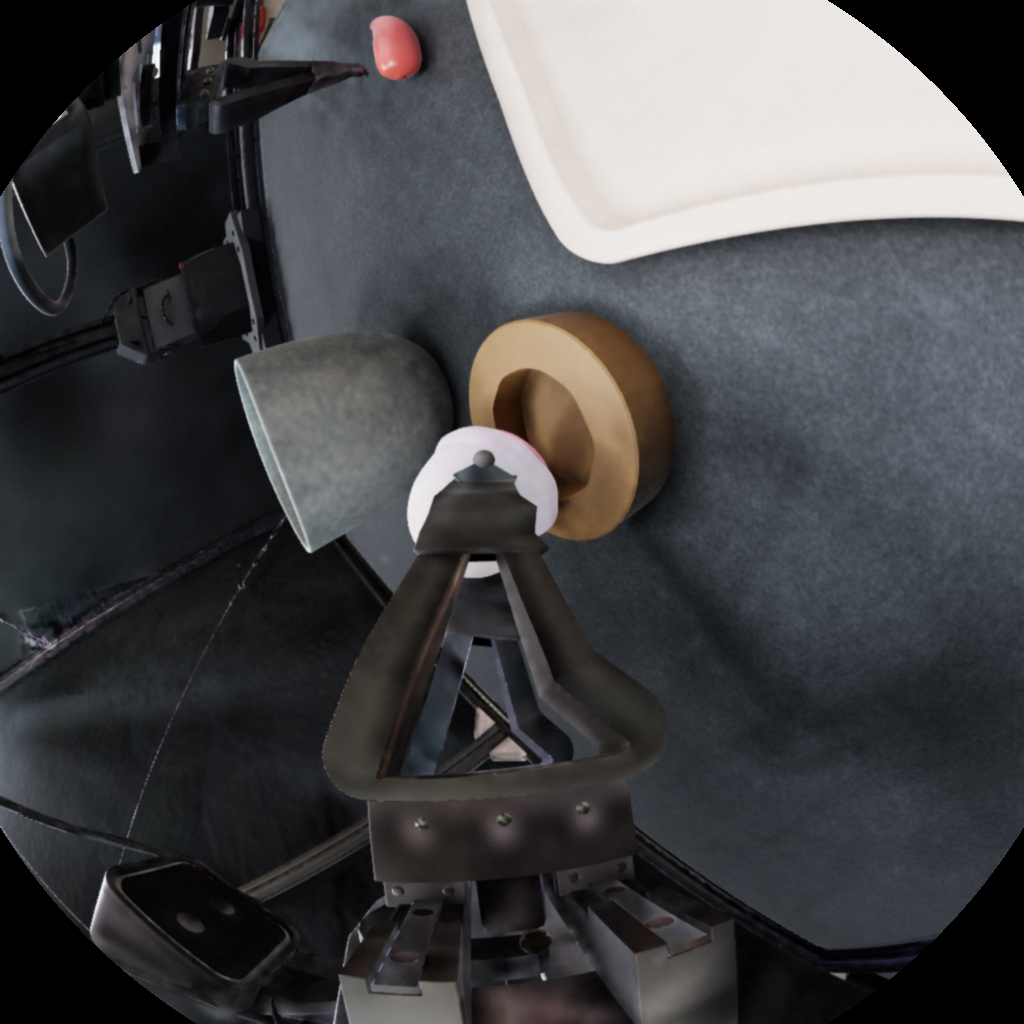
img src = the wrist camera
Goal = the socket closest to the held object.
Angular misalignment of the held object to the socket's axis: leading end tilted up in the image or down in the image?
up

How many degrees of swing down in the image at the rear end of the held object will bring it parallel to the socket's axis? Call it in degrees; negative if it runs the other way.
-22

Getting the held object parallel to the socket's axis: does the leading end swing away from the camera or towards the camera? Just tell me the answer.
towards

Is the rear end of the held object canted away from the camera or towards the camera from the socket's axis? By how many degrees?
towards, 7°

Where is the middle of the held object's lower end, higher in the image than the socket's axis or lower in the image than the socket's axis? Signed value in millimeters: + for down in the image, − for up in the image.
4

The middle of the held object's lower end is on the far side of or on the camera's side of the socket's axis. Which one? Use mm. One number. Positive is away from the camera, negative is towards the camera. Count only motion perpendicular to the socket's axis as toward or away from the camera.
12

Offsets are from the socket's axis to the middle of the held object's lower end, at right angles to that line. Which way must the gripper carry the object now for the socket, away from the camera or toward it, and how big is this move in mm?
Toward the camera, 12 mm.

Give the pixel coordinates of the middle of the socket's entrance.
(538, 437)

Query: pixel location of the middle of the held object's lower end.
(509, 464)

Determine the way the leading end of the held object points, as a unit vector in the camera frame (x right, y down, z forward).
[0.47, -0.71, 0.53]

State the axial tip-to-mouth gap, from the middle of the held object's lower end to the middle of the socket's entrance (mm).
8 mm

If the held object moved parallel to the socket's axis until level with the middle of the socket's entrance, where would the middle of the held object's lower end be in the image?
(525, 456)
